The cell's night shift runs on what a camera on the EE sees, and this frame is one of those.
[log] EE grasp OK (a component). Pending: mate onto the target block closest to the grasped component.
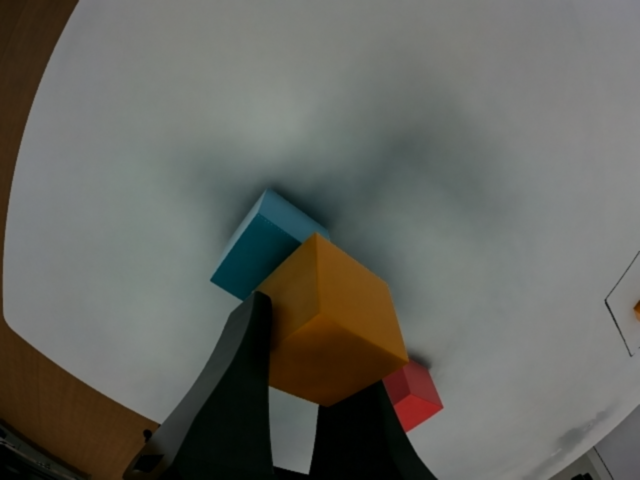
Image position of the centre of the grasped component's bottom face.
[319, 288]
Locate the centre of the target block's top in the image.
[270, 275]
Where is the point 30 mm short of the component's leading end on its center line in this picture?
[322, 347]
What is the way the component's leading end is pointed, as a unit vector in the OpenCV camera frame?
[-0.04, -0.56, 0.83]
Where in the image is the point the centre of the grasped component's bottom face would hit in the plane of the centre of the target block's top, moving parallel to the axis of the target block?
[318, 277]
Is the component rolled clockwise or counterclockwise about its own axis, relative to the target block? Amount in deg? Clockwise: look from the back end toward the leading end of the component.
clockwise, 3°
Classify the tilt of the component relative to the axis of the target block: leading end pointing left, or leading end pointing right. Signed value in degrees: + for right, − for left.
1
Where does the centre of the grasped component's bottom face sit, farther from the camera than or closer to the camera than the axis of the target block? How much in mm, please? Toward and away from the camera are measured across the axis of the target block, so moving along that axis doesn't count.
farther, 1 mm
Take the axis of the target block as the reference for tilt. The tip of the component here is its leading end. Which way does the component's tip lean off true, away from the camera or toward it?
Toward
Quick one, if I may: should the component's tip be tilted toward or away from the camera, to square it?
Away
